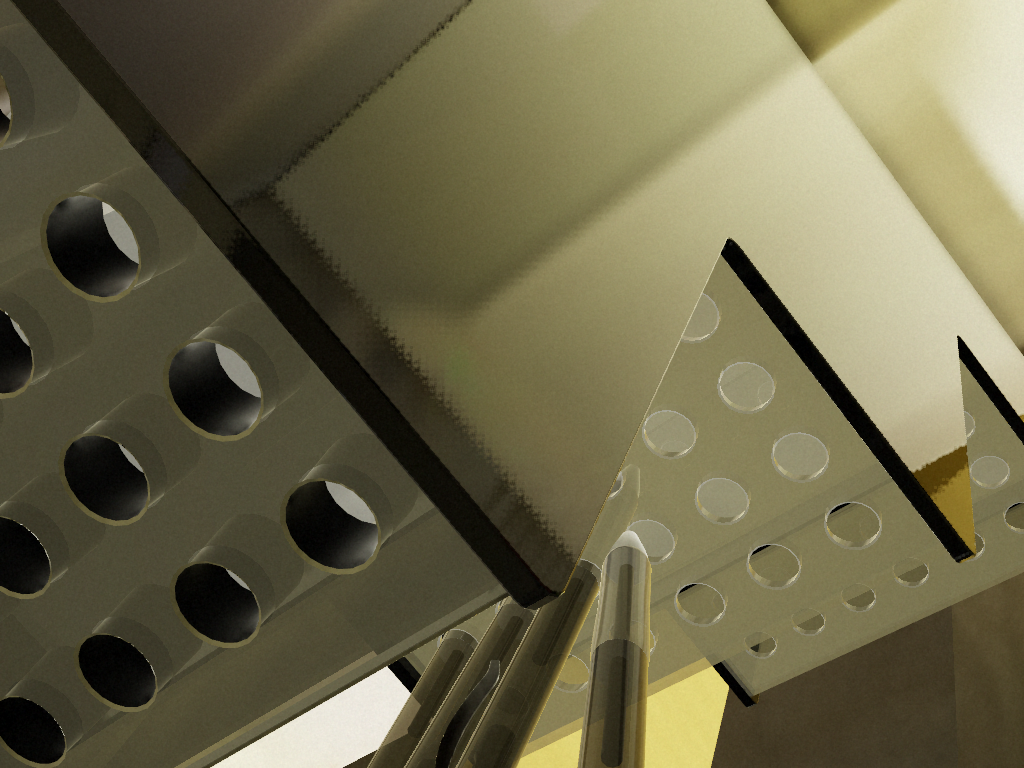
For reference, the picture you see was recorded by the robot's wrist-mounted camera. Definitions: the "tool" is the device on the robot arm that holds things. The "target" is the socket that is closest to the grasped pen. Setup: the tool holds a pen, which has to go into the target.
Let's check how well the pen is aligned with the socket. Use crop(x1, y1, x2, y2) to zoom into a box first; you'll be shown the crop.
crop(540, 450, 710, 620)
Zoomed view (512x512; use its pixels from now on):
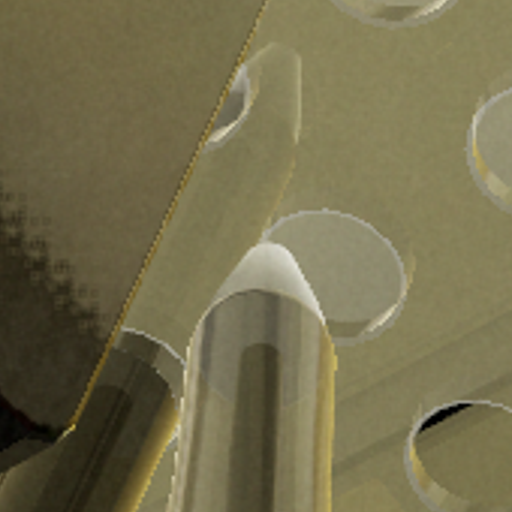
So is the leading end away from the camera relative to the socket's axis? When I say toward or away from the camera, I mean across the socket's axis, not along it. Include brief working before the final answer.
Leading end at [269, 259], socket at [328, 277]
Gap along the axis ≈ 2.3 mm
Pushed straight in, it lands at [275, 244]
Its miss has a component of 9.3 px toward the camera
Scale that way ≈ 11.19 px/mm
Offset = 9.3 / 11.19 = 0.8 mm
So: No
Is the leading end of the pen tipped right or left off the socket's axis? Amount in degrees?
Left, 8°
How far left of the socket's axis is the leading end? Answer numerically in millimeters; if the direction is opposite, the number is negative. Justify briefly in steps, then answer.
Leading end at [269, 259], socket at [328, 277]
Gap along the axis ≈ 2.3 mm
Pushed straight in, it lands at [275, 244]
Its miss has a component of 61.5 px left
Scale that way ≈ 13.36 px/mm
Offset = 61.5 / 13.36 = 4.6 mm
So: 4.6
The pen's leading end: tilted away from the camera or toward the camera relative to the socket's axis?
Away
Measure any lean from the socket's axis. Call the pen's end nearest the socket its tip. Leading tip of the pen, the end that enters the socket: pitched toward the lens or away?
Away
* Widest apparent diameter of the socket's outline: 145 px
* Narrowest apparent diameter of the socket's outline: 121 px
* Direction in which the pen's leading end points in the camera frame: [0.13, -0.31, 0.94]
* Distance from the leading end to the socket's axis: 4.7 mm
